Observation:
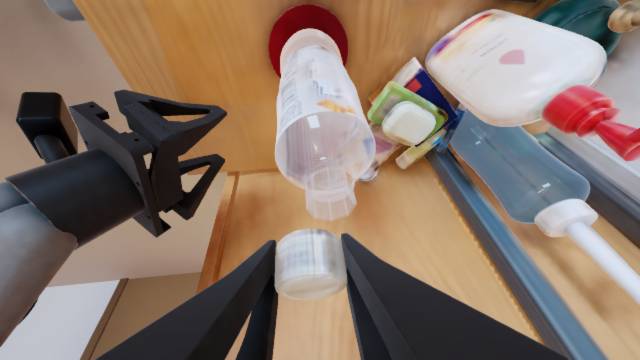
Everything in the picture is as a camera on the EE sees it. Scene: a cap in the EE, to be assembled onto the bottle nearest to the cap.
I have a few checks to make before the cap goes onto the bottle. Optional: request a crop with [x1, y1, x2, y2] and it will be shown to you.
[220, 150, 400, 330]
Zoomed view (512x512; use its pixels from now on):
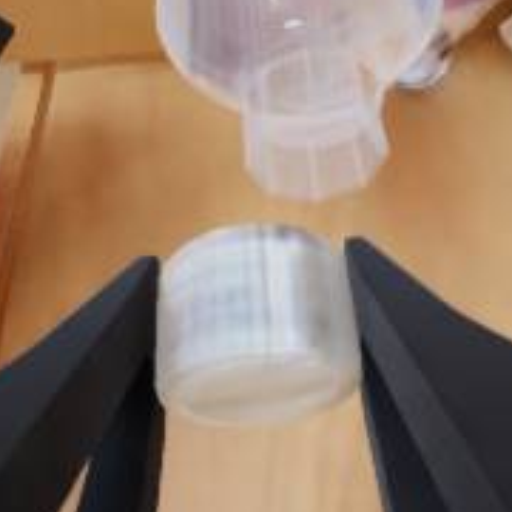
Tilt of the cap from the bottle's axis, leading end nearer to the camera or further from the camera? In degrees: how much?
0 degrees
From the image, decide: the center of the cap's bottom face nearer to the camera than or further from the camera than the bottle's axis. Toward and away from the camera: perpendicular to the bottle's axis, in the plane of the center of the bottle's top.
further
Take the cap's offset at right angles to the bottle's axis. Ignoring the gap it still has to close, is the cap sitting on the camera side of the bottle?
No
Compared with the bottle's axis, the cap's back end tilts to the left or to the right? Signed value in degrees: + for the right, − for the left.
0
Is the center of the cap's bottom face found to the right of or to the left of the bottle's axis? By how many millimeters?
12.1 mm left
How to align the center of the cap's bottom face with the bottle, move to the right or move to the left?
right
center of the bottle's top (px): [317, 161]
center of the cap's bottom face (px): [253, 268]
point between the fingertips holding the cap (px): [255, 279]
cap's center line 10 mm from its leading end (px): [257, 329]
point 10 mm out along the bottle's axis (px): [325, 212]
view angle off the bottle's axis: 53 degrees
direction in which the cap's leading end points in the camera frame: [-0.09, -0.71, 0.70]
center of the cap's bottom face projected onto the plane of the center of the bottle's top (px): [249, 190]
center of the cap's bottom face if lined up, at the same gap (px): [329, 240]
